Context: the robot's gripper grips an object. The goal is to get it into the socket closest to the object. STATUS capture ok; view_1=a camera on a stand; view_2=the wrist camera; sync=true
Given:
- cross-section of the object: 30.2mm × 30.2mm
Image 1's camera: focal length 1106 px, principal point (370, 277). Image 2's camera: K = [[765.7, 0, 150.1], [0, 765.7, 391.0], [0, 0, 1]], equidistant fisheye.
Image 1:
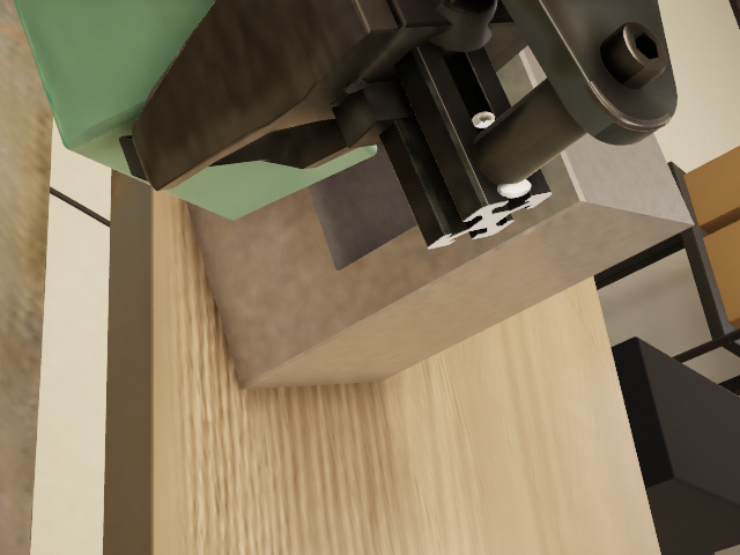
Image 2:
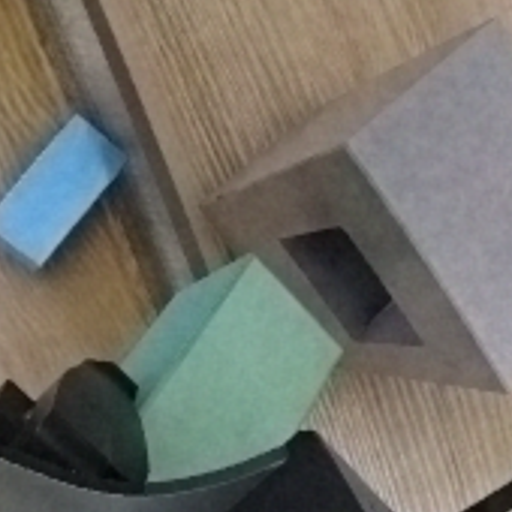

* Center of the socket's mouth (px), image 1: (371, 159)
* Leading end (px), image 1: (276, 115)
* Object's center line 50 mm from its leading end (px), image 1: (161, 25)
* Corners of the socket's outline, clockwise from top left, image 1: (288, 128), (408, 43), (466, 195), (336, 272)
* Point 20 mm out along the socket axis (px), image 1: (304, 145)
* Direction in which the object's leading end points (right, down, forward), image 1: [0.24, 0.11, 0.97]
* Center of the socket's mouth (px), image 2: (348, 289)
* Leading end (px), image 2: (258, 318)
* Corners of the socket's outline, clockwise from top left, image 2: (277, 239), (341, 225), (426, 347), (353, 341)
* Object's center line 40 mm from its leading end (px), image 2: (167, 456)
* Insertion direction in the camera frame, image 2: [0.74, -0.67, 0.12]
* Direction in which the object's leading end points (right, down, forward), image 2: [0.52, -0.72, 0.46]
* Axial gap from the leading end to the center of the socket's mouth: 20 mm
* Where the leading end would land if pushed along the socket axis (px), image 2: (321, 262)
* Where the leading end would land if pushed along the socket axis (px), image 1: (346, 131)
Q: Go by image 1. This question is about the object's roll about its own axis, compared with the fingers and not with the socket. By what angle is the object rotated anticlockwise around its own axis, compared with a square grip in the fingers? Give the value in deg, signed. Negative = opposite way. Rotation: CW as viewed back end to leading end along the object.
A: -1
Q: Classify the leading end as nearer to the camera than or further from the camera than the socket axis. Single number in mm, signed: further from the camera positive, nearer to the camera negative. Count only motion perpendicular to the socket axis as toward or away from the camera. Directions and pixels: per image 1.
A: 8
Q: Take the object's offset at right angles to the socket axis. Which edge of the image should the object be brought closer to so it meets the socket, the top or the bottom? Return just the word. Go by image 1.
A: bottom
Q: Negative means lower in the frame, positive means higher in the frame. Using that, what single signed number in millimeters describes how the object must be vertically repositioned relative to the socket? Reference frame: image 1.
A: -4 mm
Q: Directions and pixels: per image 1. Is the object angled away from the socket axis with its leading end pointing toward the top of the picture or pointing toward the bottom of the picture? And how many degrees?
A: Down, 9 degrees
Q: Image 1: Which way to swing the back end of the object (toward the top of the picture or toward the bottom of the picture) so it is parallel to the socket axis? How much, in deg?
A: Down, 9 degrees
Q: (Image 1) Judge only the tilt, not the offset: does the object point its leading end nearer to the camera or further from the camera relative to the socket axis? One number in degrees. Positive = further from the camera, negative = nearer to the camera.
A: 22
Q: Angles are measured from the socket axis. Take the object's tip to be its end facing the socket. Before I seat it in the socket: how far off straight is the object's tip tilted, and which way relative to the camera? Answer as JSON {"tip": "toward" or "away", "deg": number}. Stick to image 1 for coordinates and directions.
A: {"tip": "away", "deg": 22}
